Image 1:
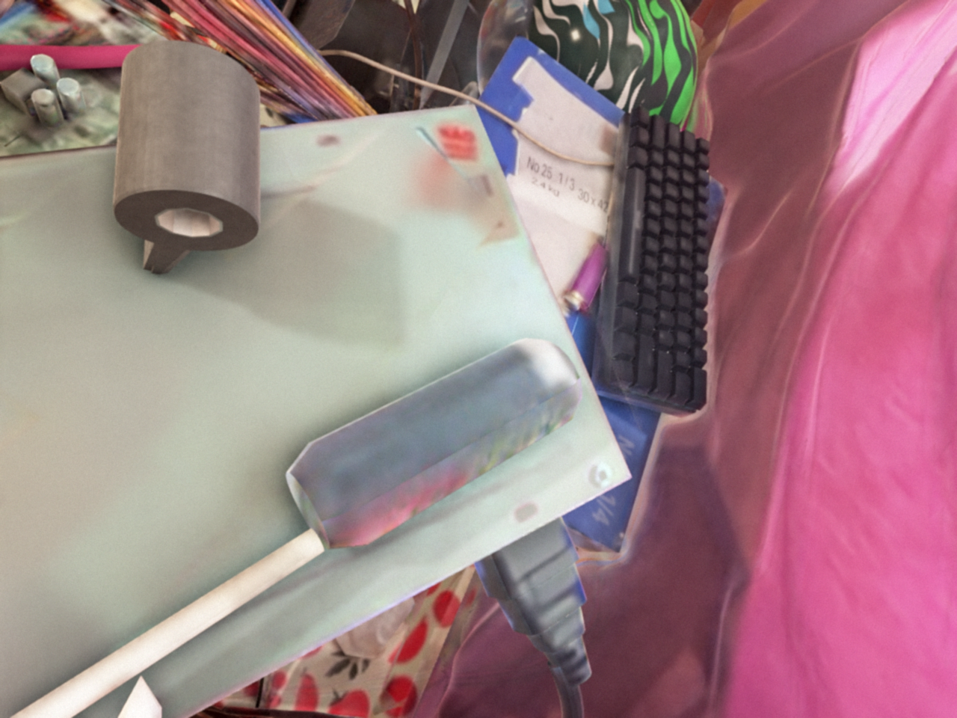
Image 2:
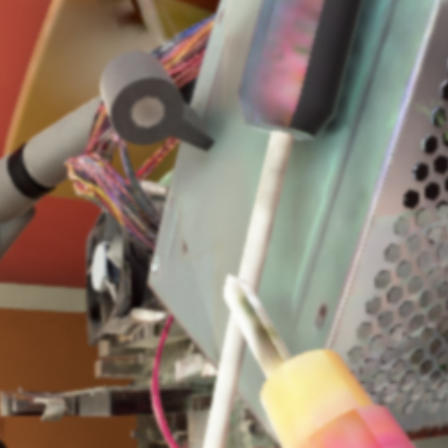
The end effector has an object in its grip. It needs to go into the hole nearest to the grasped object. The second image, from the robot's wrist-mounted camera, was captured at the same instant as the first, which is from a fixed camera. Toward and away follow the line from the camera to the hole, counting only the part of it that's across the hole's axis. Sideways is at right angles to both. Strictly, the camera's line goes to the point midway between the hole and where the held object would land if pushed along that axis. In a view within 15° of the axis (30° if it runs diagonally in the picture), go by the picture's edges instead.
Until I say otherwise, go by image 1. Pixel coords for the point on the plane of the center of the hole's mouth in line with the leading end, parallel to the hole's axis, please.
(161, 232)
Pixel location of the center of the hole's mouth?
(189, 223)
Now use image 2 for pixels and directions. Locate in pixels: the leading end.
(227, 274)
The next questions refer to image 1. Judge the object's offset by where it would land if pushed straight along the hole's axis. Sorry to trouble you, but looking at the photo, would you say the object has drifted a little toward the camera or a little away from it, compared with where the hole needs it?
away
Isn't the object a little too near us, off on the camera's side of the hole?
No
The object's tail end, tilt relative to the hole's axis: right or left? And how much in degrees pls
Right, 1°
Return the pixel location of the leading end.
(140, 675)
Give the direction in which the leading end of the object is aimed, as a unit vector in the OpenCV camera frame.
[-0.08, -0.98, 0.20]
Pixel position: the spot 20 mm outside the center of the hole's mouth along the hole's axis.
(185, 337)
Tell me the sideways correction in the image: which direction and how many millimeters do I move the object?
Right, 4.3 mm
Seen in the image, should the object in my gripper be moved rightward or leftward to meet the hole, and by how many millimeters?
Rightward, 4.3 mm
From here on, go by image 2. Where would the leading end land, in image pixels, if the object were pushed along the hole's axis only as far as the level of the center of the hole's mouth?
(156, 128)
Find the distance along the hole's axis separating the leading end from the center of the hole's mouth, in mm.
69.7 mm
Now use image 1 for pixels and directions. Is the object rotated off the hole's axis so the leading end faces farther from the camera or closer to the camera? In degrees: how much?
Closer, 2°
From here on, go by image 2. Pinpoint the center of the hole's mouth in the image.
(147, 112)
